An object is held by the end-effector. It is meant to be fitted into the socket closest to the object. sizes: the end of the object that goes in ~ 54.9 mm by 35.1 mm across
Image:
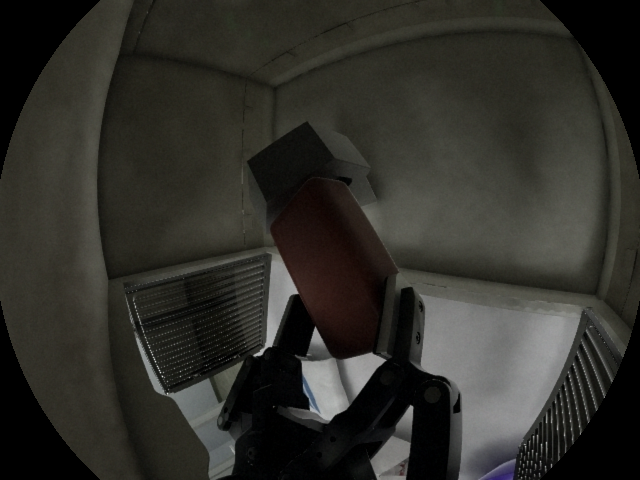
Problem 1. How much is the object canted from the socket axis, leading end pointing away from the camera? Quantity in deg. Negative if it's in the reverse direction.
3
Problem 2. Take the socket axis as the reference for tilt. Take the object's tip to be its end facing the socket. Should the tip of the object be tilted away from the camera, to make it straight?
No
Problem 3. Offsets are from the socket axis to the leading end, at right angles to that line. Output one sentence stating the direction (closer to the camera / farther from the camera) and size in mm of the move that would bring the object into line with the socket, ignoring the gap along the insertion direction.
Move it 19.4 mm farther from the camera.
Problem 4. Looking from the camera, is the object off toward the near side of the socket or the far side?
Near side
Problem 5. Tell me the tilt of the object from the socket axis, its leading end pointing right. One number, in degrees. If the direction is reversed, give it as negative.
1
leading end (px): (303, 201)
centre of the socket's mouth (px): (317, 201)
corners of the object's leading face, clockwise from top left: (309, 174), (339, 179), (298, 221), (268, 223)
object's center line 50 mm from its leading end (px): (339, 269)
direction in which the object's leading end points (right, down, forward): [-0.45, -0.85, 0.28]
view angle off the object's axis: 63°
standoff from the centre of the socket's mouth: 0.0028 m
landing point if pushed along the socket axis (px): (301, 198)
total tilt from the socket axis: 3°
